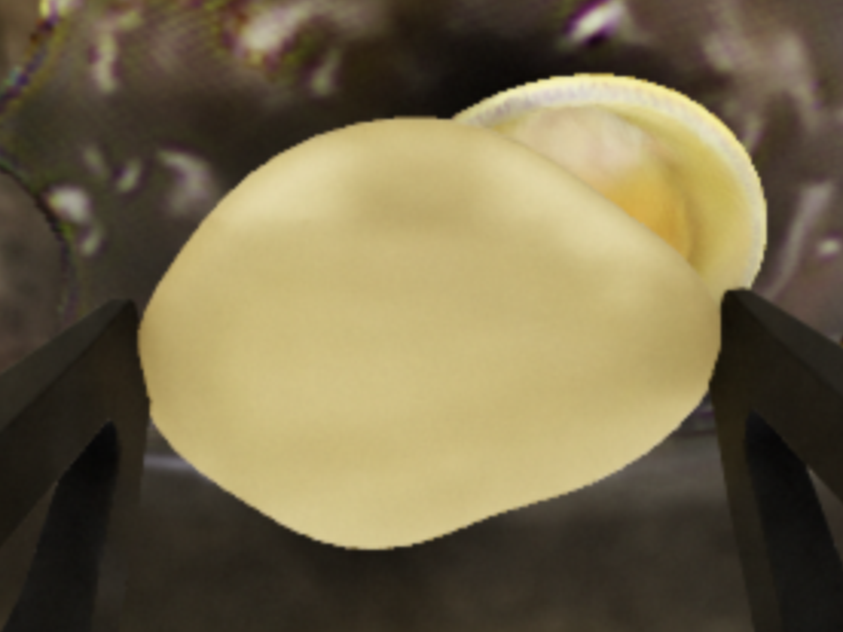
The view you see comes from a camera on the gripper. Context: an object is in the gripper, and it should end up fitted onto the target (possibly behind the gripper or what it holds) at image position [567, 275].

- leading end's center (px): (432, 340)
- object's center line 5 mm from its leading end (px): (432, 374)
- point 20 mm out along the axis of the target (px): (598, 384)
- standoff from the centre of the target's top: 10.4 mm
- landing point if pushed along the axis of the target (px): (426, 285)
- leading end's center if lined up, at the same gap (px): (583, 328)
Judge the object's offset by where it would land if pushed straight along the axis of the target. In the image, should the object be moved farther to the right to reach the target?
Yes
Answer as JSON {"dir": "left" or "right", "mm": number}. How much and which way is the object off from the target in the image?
{"dir": "left", "mm": 17.7}
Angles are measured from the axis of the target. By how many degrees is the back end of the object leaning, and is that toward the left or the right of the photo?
5°, toward the left.
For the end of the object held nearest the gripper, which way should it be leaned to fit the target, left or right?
right
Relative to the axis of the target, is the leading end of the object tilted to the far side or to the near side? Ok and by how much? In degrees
10° to the near side
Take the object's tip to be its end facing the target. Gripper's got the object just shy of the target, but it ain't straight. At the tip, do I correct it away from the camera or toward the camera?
Away
